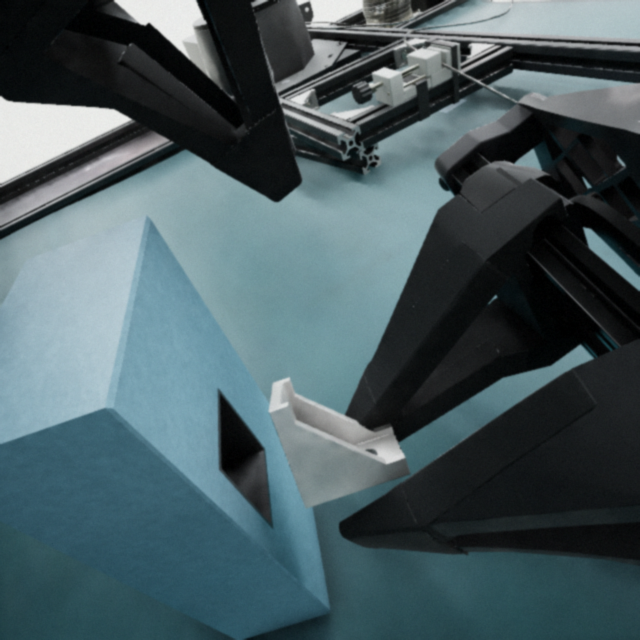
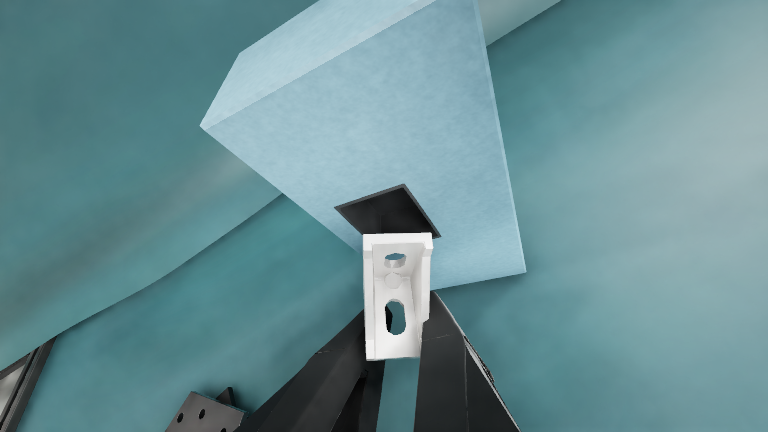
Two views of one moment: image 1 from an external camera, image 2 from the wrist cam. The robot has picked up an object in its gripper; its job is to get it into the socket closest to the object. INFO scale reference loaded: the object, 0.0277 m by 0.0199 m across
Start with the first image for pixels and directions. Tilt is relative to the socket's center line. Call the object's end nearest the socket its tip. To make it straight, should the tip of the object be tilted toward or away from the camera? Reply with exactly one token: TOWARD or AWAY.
AWAY
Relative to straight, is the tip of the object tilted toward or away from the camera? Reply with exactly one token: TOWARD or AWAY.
TOWARD
